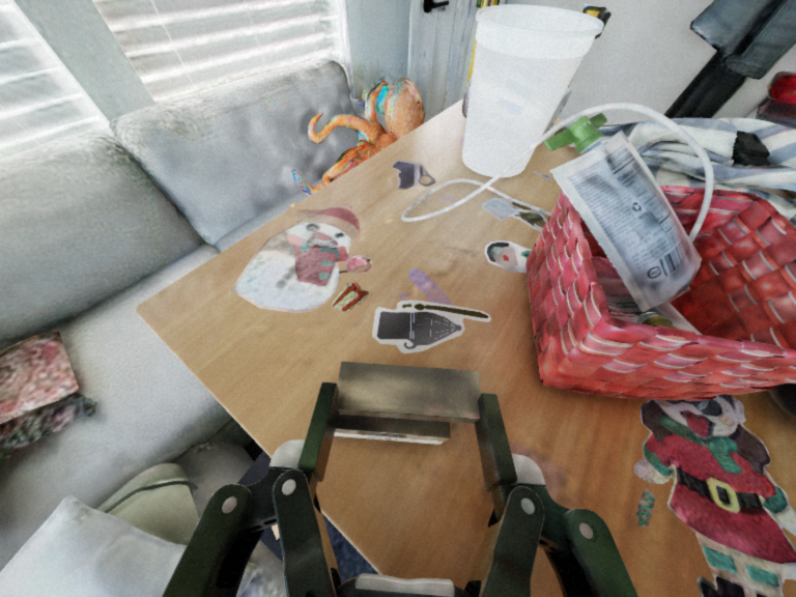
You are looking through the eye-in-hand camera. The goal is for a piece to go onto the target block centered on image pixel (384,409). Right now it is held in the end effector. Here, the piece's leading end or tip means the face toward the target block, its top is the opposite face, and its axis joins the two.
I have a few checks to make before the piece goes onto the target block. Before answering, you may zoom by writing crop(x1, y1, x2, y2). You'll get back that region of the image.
crop(210, 220, 570, 580)
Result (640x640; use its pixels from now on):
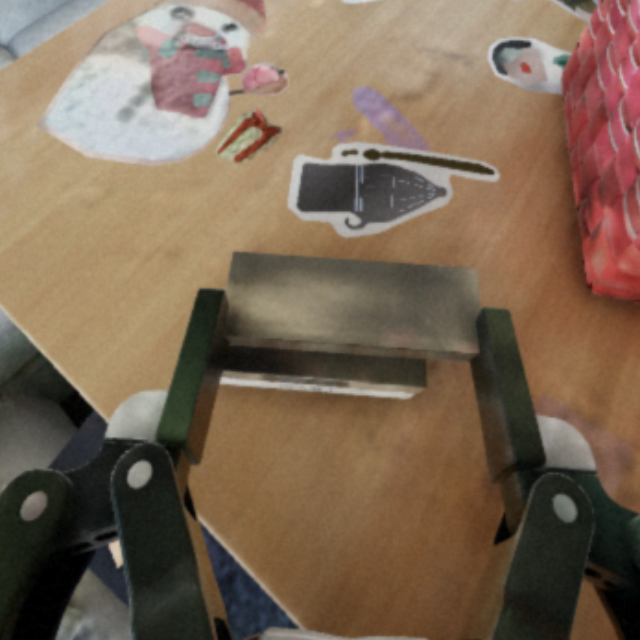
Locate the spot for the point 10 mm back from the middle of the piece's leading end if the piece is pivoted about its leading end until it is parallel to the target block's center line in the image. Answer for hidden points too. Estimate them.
(352, 303)
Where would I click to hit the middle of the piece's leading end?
(350, 312)
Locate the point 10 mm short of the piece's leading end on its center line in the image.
(352, 304)
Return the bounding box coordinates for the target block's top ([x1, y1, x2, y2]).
[183, 288, 428, 389]
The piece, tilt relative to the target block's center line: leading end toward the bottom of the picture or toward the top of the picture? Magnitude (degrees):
Up, 1°
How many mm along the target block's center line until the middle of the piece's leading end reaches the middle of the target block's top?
Hard to tell from nearly end-on: roughly 0 to 17 mm. A side view would settle it.
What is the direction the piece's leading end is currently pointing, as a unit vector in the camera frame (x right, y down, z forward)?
[-0.02, 0.55, 0.83]
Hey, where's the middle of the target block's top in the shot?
(309, 335)
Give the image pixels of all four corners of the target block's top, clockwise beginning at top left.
(202, 288), (425, 305), (428, 389), (183, 369)
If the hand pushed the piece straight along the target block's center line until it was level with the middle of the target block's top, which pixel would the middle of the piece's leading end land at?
(349, 317)
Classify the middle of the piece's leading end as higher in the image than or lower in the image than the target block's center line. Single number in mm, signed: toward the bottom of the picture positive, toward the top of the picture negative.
-5.7
